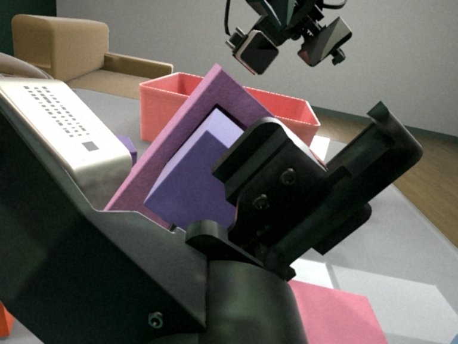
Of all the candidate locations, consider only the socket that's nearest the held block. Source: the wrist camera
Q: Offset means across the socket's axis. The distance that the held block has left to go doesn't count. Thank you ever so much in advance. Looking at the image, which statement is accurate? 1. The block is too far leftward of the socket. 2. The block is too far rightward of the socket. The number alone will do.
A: 1

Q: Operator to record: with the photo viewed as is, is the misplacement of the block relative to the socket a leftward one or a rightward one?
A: Leftward

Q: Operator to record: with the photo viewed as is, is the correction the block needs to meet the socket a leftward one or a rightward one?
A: Rightward

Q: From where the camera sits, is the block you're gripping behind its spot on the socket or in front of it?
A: In front

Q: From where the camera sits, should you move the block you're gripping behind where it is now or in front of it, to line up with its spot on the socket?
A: Behind

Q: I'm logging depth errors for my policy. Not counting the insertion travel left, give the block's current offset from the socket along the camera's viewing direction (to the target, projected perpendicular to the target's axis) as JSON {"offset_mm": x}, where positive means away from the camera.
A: {"offset_mm": -2.4}

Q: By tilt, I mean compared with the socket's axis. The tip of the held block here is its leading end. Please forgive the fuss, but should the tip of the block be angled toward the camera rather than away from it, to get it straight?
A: Yes

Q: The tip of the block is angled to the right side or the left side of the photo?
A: It is angled to the right side.

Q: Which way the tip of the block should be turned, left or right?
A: It should be turned to the left.

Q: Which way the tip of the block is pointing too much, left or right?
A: It points too much to the right.
